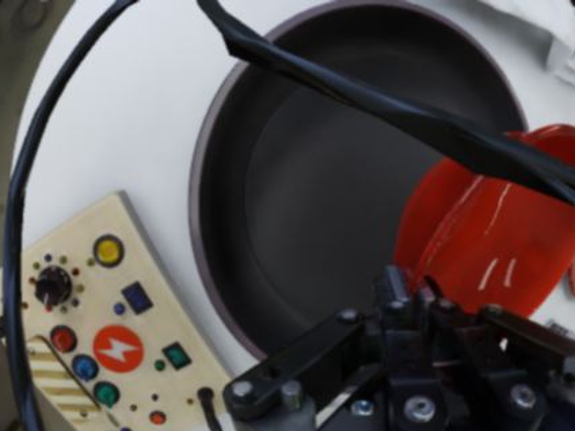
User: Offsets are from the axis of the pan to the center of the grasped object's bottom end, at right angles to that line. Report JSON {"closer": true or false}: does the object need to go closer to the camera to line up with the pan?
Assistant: {"closer": true}
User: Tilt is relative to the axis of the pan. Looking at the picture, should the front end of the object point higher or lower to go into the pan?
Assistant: lower
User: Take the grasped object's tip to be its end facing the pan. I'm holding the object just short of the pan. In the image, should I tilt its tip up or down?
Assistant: Down
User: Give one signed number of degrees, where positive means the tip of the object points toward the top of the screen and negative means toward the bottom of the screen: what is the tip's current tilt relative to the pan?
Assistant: 19
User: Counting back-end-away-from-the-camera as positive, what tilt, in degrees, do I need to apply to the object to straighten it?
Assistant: -7 degrees
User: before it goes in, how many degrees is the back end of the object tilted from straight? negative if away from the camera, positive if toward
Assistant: -7°
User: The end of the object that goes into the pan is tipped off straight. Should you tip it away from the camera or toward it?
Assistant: away
